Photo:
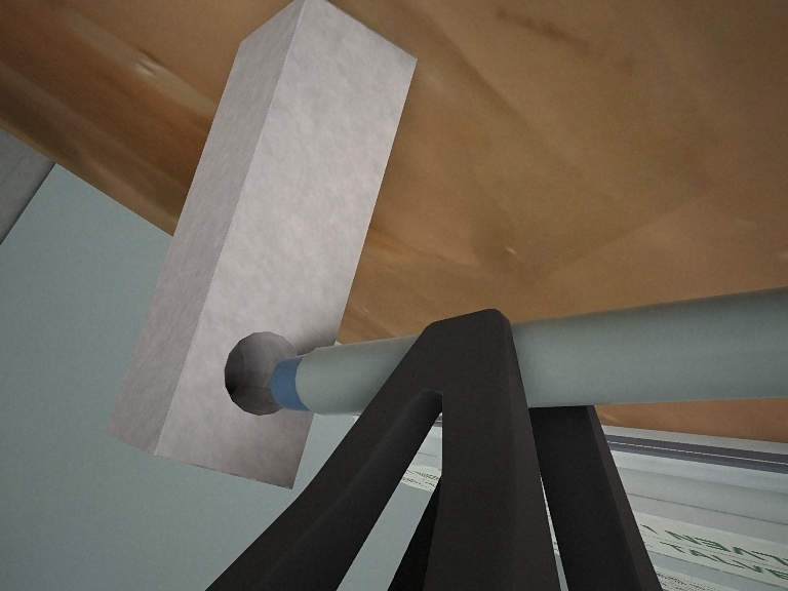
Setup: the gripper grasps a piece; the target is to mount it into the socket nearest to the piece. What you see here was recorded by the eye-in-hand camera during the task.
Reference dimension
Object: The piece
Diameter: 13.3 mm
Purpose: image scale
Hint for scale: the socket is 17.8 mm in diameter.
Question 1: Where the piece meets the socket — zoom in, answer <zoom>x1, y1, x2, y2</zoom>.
<zoom>170, 250, 410, 490</zoom>
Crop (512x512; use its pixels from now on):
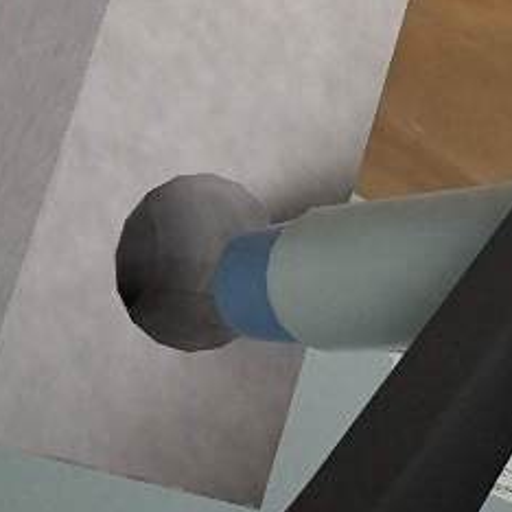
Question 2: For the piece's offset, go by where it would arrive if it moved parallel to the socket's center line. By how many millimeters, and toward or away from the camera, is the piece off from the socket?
2.4 mm away from the camera.
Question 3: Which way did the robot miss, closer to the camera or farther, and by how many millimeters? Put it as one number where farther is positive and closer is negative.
+2.4 mm
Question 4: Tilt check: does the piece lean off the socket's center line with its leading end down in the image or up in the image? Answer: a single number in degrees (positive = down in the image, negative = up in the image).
+7
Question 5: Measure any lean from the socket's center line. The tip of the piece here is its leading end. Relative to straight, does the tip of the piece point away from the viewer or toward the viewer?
toward
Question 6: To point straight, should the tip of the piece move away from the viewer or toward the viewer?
away
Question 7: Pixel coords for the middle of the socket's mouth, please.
(199, 262)
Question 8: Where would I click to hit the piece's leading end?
(258, 285)
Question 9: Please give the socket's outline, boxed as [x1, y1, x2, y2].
[114, 172, 279, 352]
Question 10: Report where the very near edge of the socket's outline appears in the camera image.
(115, 251)
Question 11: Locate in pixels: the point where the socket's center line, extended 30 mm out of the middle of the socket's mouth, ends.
(344, 279)
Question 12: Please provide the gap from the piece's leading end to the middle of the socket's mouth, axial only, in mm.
9.0 mm
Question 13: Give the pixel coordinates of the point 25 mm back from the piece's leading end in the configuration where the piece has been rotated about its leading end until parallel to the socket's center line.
(390, 302)
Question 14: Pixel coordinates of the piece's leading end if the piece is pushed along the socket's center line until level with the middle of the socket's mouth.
(219, 279)
